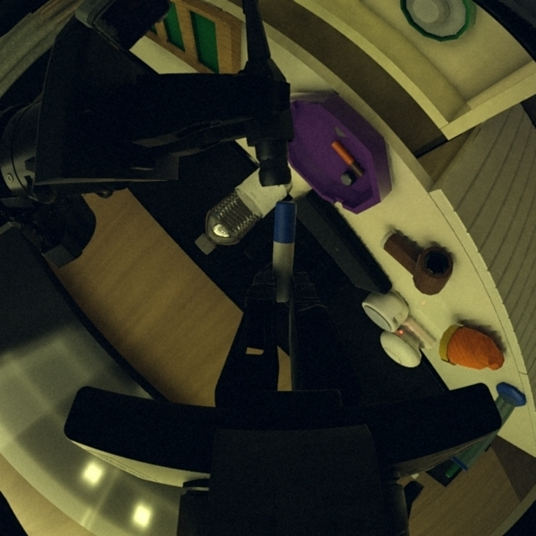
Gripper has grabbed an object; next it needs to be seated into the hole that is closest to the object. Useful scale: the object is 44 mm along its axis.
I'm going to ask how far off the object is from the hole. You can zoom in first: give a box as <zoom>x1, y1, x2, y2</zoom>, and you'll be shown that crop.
<zoom>220, 170, 340, 290</zoom>
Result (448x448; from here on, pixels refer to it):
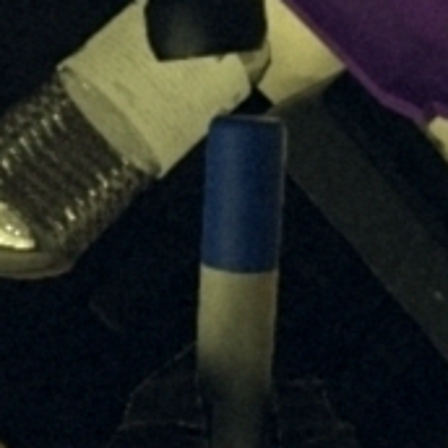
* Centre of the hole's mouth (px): (210, 55)
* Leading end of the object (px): (247, 117)
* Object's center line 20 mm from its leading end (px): (238, 289)
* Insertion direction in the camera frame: [-0.13, -0.94, -0.30]
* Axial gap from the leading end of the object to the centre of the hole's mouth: 7.5 mm
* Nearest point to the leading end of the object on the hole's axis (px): (218, 118)
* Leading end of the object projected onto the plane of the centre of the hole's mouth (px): (239, 51)

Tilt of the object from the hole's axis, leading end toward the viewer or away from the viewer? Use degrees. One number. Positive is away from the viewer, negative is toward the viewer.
-1

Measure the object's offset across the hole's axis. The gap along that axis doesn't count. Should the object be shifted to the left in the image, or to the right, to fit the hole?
It should be shifted to the left.

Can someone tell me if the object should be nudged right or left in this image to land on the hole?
It should be nudged left.
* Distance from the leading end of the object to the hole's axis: 5.5 mm
